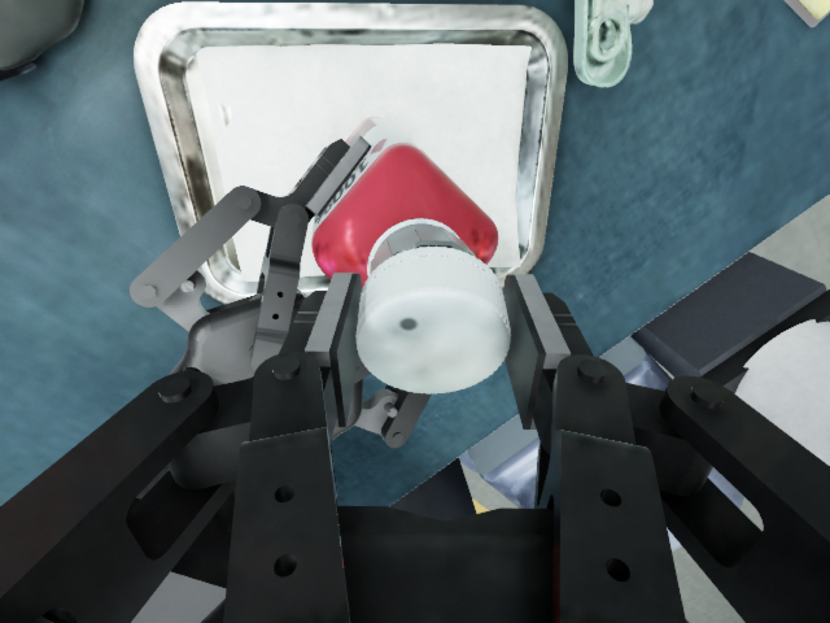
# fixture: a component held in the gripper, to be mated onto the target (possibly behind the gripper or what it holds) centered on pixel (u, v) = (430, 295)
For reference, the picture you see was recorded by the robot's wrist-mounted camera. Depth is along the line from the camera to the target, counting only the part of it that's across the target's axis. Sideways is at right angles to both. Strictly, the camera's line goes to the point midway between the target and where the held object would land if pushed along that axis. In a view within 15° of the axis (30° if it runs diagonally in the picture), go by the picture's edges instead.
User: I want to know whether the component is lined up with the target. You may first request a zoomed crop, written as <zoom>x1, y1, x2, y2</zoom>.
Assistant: <zoom>320, 210, 530, 420</zoom>
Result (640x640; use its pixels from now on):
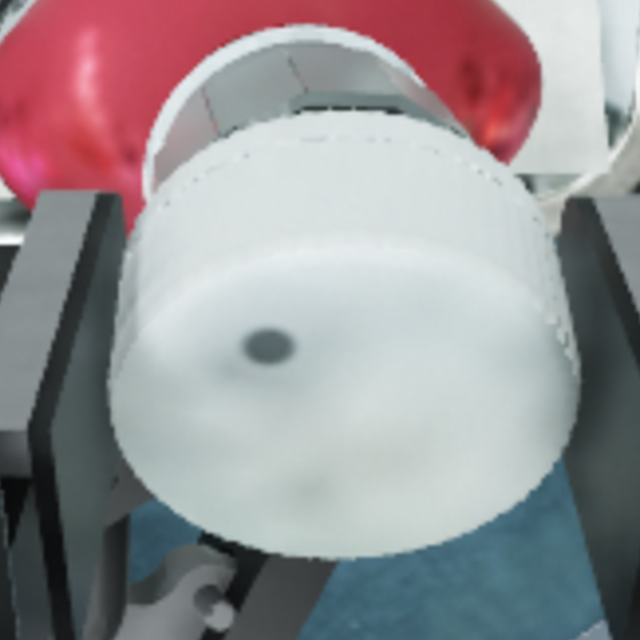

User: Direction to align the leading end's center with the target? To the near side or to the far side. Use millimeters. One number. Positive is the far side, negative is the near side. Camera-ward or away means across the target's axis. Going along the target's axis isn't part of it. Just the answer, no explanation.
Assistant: 0.4

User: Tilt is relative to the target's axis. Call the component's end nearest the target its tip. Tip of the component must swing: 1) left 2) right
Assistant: 1

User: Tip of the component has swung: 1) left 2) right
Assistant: 2

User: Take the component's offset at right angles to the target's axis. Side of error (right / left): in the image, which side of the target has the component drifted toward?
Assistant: Left

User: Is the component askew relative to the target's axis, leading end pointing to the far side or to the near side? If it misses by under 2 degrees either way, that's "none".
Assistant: Near side

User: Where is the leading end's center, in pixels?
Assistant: [338, 285]

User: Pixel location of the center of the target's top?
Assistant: [334, 257]

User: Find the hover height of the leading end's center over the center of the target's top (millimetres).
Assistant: 6.0 mm

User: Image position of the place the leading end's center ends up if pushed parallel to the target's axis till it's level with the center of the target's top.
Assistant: [326, 257]
